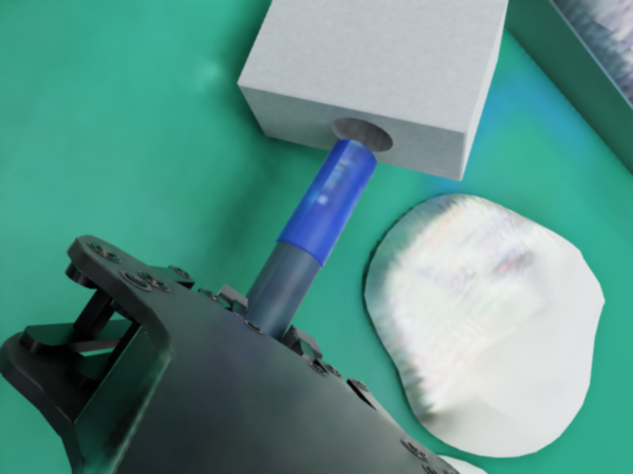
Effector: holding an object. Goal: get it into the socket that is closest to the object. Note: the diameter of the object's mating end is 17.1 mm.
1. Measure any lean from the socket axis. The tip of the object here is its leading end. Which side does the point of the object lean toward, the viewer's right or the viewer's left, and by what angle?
The viewer's right, 9°
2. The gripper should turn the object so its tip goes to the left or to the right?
So the tip goes to the left.
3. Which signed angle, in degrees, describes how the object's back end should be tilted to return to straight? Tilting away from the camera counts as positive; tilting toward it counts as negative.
+4°
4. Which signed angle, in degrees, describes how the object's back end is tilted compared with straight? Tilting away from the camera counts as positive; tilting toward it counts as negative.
-4°
